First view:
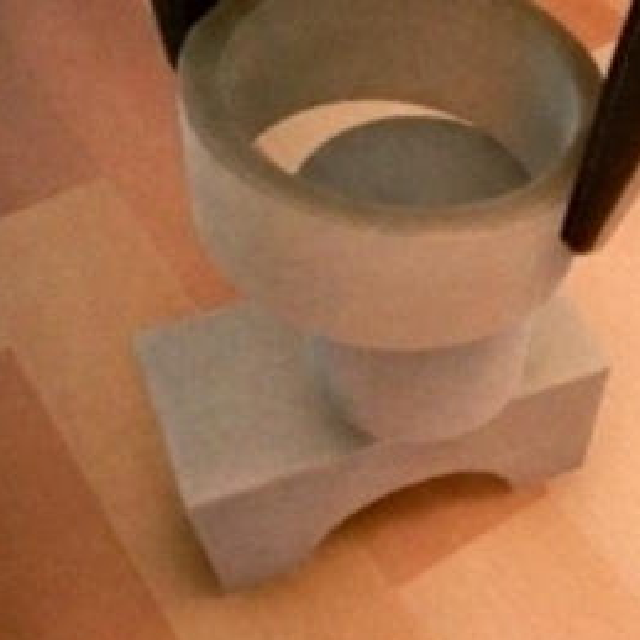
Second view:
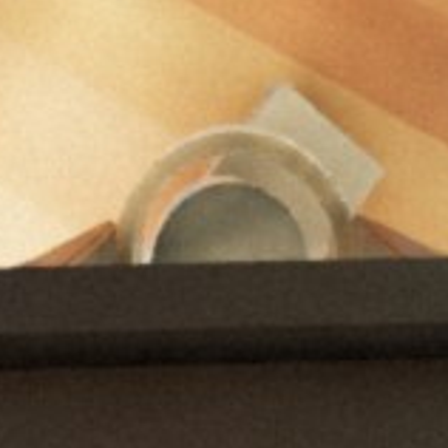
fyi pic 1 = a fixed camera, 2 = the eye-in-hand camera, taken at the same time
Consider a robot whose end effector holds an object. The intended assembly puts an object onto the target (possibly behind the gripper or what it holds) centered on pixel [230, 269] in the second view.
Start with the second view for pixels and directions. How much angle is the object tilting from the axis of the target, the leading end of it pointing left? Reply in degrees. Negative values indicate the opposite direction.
-4
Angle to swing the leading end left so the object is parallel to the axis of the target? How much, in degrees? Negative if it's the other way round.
4
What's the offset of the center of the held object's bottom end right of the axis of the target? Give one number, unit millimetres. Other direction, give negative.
0.6
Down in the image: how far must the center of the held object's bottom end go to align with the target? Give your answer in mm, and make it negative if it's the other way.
4.4
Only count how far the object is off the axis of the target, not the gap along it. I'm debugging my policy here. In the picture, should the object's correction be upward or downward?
Downward
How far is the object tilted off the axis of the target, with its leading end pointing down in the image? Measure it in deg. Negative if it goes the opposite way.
-5
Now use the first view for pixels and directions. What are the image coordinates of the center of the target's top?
(416, 201)
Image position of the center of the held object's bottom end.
(390, 202)
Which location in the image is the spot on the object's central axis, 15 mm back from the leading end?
(403, 79)
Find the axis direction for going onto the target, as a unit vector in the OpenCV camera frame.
[-0.04, 0.51, 0.86]
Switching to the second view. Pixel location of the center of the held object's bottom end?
(235, 243)
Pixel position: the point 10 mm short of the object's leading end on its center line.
(235, 256)
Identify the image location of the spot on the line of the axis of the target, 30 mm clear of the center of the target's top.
(244, 298)
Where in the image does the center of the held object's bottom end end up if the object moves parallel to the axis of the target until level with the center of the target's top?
(233, 241)
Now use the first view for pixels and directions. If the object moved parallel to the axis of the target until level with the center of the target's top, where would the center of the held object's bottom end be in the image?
(391, 225)
